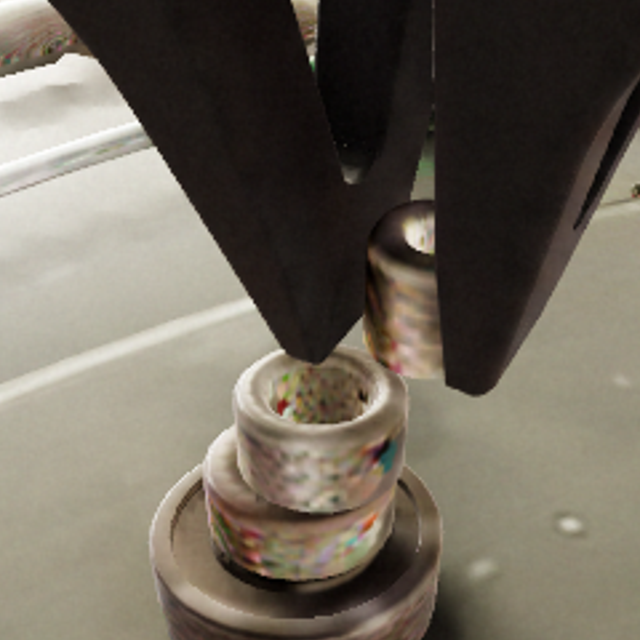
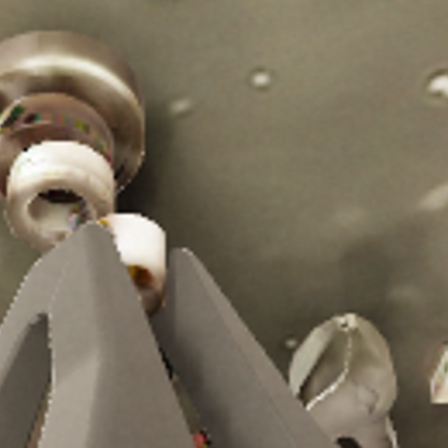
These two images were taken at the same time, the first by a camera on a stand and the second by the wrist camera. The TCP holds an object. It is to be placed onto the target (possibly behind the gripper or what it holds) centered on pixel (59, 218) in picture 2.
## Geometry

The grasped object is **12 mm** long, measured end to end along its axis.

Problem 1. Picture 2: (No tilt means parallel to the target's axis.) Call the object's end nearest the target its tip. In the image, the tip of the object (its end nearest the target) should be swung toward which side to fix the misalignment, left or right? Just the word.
left

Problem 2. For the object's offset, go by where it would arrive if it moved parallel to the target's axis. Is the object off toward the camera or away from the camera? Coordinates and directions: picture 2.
toward the camera

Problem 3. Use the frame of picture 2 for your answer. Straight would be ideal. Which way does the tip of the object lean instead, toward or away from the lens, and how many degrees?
Toward the lens, 10°

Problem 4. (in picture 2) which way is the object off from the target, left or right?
right

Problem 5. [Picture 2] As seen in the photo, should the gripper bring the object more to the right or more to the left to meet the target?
It should bring it more to the left.

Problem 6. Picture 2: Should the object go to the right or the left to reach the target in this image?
The left
